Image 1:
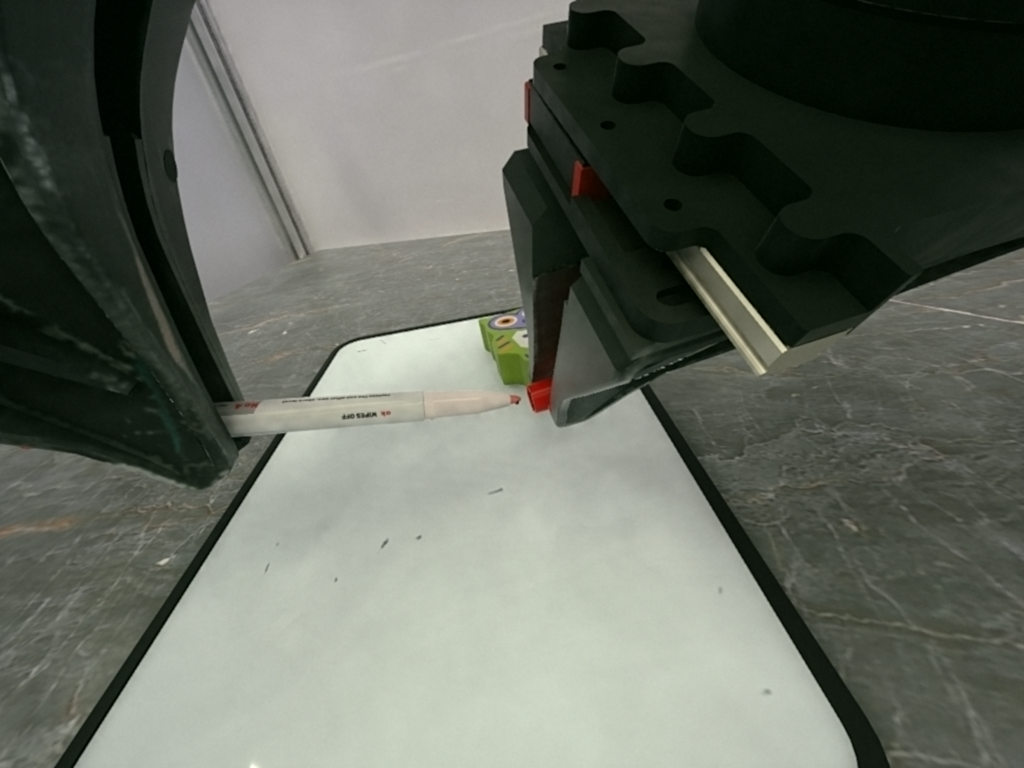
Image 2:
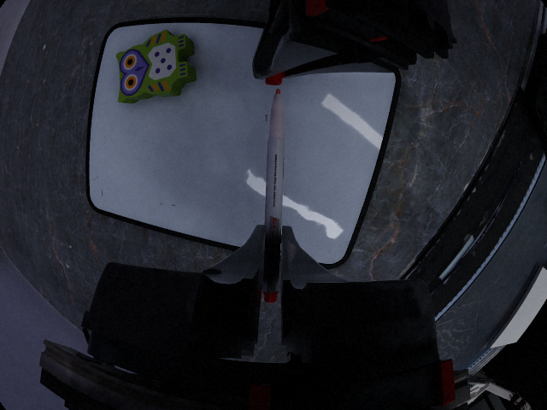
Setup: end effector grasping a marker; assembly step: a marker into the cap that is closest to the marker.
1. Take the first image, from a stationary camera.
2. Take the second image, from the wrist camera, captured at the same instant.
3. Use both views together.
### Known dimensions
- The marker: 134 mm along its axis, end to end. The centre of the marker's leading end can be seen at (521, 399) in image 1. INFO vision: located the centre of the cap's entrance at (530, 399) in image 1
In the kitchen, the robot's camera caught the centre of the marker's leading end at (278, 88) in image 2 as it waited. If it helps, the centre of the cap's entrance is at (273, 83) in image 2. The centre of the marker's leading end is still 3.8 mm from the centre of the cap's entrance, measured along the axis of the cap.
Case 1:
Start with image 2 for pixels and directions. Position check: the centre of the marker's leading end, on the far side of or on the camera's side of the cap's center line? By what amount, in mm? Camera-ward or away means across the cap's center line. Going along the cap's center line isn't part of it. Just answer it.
4 mm to the camera's side
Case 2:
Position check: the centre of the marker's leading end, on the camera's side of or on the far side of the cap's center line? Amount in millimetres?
4 mm to the camera's side
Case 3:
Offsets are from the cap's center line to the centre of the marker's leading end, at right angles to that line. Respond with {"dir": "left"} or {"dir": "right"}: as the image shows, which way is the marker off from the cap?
{"dir": "right"}
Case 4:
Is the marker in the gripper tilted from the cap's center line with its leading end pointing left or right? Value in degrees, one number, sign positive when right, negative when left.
0
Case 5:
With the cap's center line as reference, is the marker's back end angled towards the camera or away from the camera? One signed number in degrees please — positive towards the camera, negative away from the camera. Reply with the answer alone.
+15
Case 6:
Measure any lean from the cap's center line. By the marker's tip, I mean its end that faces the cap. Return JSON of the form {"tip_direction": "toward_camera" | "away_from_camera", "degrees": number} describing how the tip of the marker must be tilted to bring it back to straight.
{"tip_direction": "toward_camera", "degrees": 15}
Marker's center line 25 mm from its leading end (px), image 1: (447, 404)
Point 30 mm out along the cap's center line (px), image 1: (448, 424)
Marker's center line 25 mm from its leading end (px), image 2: (276, 126)
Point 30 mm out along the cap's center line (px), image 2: (272, 129)
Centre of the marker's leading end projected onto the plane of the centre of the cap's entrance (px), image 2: (278, 83)
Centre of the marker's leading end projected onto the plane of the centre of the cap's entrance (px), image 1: (531, 396)
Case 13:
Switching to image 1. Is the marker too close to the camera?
Yes.
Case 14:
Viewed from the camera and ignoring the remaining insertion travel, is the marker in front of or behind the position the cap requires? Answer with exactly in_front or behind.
in_front
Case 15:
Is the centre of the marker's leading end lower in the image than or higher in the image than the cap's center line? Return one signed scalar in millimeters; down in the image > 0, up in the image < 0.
-1
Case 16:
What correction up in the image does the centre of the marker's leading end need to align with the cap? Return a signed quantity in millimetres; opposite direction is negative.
-1
